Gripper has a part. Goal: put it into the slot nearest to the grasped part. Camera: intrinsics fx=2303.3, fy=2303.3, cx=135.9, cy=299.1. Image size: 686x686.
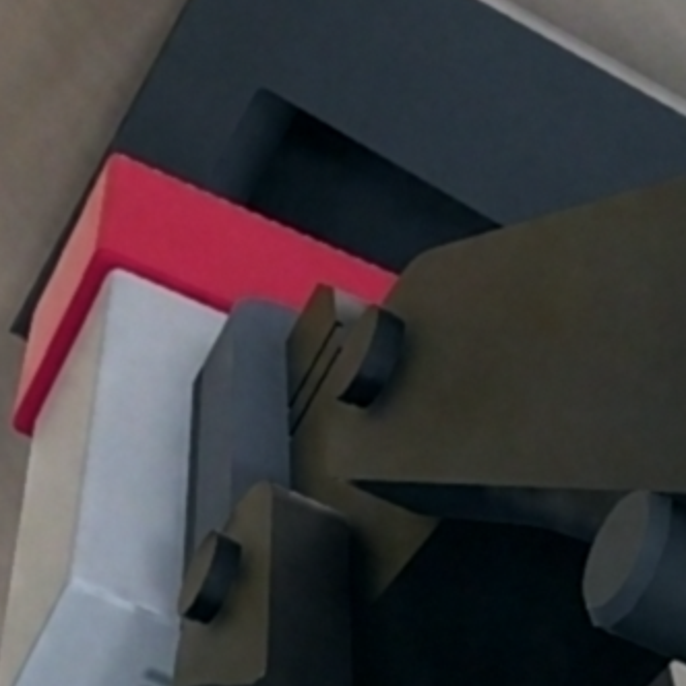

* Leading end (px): (270, 320)
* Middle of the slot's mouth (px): (385, 273)
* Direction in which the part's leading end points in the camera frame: [0.04, -0.41, 0.91]
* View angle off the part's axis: 25°
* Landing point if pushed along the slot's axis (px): (331, 290)
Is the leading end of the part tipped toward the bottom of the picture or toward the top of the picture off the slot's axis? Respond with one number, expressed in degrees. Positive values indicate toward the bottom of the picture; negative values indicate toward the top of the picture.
-18
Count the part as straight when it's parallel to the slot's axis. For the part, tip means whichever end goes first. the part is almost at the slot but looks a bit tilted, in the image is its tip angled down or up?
its tip is angled up.
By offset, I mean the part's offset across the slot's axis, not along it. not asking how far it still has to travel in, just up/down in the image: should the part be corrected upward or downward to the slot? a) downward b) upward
b
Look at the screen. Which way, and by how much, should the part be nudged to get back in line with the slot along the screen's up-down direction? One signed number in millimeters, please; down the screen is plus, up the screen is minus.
-1.8 mm
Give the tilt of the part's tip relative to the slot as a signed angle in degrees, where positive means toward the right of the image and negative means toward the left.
-13°
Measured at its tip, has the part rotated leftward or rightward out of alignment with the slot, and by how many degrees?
Leftward, 13°
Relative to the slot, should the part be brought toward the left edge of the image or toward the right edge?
It should be brought toward the right edge.
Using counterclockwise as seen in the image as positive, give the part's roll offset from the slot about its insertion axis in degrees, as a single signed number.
2
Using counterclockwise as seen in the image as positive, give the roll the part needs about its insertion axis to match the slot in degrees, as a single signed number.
-2
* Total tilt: 23°
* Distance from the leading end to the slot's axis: 5.6 mm
